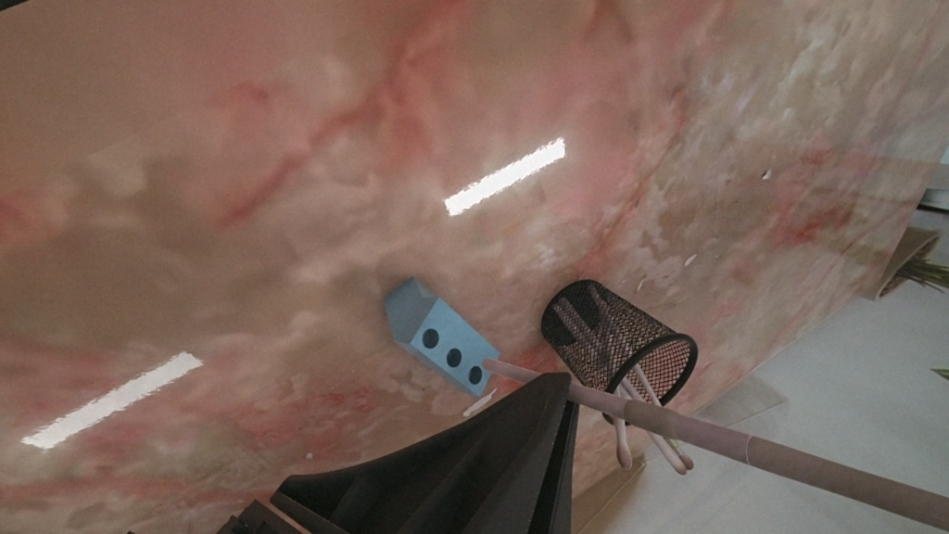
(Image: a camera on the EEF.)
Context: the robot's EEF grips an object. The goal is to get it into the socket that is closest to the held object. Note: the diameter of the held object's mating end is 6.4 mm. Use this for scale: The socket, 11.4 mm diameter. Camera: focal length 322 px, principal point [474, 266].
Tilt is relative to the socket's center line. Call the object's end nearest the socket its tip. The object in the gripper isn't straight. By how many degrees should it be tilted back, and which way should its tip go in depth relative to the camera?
4°, tip toward the camera
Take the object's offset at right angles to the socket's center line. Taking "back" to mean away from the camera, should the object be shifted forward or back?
back
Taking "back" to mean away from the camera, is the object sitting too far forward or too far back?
too far forward
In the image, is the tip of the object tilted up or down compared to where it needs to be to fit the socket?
up
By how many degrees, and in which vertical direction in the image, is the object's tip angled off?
5° up
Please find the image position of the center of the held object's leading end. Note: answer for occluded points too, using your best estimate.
[484, 363]
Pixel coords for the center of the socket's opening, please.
[454, 357]
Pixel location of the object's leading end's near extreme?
[480, 362]
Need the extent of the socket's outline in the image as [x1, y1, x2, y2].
[446, 348, 461, 367]
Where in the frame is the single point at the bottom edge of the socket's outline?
[452, 367]
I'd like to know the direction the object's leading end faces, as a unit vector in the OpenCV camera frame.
[-0.58, 0.05, 0.82]
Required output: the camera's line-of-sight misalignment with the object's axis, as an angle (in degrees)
39
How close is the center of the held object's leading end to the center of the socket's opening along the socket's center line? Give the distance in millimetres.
31.7 mm
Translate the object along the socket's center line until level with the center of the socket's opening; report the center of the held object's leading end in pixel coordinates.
[448, 356]
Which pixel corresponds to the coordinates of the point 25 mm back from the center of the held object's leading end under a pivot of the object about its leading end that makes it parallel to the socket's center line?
[520, 369]
